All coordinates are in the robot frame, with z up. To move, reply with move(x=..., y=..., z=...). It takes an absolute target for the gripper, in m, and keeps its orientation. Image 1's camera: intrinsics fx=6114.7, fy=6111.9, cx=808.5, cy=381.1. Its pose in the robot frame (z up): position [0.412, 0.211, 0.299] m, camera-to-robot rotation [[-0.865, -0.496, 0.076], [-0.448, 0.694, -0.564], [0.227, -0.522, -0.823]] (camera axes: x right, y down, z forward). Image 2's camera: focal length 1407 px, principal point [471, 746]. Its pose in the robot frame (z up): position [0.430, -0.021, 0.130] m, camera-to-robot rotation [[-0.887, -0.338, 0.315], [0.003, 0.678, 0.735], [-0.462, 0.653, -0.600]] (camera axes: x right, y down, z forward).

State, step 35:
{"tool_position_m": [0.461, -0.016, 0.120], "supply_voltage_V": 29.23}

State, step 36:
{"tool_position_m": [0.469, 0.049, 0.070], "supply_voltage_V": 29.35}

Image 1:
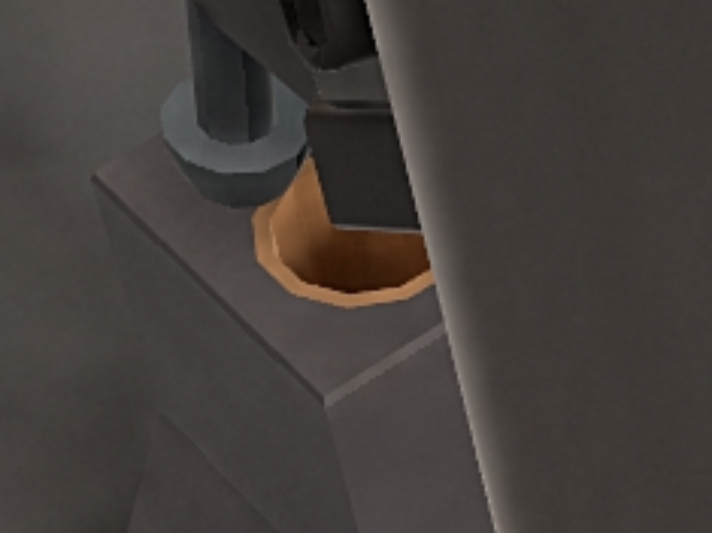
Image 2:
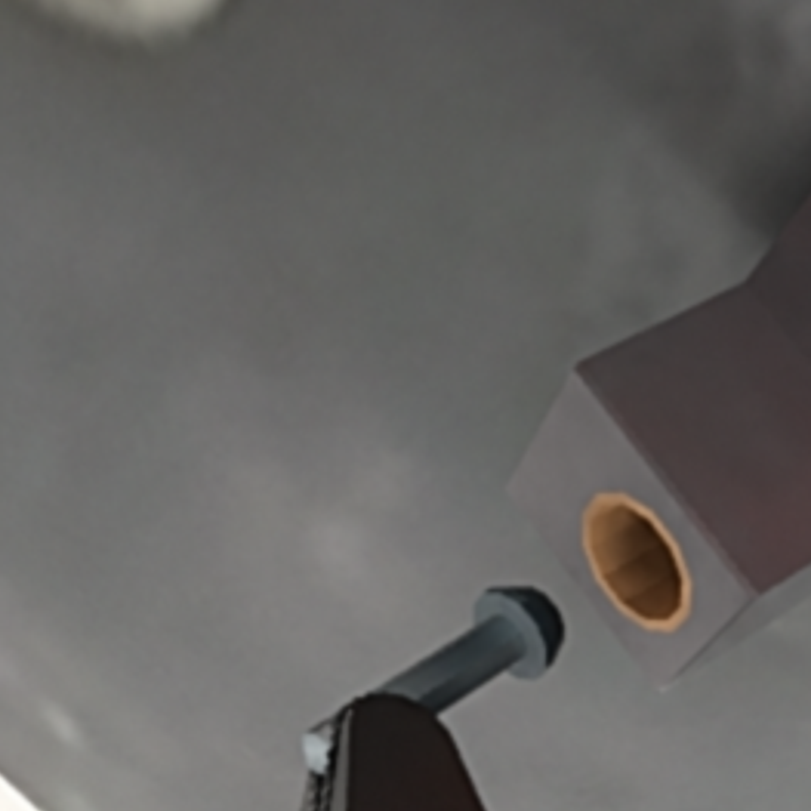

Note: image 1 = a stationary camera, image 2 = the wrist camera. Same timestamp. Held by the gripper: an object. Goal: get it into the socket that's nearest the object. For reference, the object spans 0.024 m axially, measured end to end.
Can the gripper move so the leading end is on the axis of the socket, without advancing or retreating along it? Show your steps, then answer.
Now at [0.469, 0.049, 0.070]
Move by [-0.003, -0.004, 0.001]
x: 0.469 - 0.003 = 0.466
y: 0.049 - 0.004 = 0.045
z: 0.070 + 0.001 = 0.071
Answer: move(x=0.466, y=0.045, z=0.071)

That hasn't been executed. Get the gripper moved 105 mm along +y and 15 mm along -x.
move(x=0.454, y=0.154, z=0.070)
